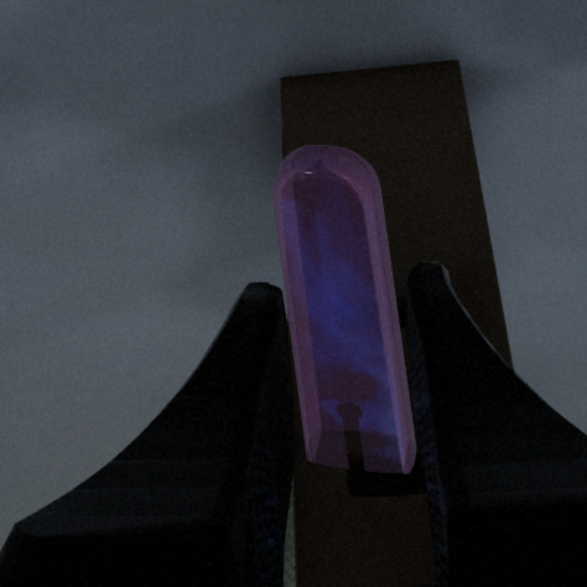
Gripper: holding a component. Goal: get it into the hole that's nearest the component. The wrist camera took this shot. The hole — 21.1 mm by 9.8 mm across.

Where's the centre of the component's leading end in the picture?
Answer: (361,451)
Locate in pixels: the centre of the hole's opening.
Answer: (406,468)
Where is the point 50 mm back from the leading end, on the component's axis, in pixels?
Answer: (335,254)
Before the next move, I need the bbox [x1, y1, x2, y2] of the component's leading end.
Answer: [306, 429, 416, 473]
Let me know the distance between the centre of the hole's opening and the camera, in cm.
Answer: 19.3 cm
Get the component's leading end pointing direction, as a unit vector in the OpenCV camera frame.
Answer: [0.08, 0.69, 0.72]
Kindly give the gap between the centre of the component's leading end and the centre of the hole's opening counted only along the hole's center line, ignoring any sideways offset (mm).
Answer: 3 mm
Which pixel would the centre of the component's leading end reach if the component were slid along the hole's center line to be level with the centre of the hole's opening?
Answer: (362,457)
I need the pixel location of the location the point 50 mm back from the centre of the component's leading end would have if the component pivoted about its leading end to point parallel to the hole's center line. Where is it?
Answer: (335,284)
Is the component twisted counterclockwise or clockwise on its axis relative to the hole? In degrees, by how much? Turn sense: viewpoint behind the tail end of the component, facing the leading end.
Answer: Clockwise, 14°
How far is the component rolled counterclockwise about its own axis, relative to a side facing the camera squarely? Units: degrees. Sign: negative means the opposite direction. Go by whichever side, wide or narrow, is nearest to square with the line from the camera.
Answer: -17
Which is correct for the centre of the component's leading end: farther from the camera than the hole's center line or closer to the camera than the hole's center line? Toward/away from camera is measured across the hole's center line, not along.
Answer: Farther
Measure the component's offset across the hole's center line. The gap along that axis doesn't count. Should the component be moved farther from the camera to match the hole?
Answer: No
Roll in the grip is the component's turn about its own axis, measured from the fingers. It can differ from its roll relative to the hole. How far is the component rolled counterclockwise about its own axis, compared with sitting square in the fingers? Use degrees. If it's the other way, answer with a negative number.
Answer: -13
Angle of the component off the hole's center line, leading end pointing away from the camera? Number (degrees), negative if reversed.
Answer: -6
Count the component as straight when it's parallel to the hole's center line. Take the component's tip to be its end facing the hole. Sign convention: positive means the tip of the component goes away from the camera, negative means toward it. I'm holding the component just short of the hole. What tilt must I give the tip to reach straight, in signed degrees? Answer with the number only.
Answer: 6
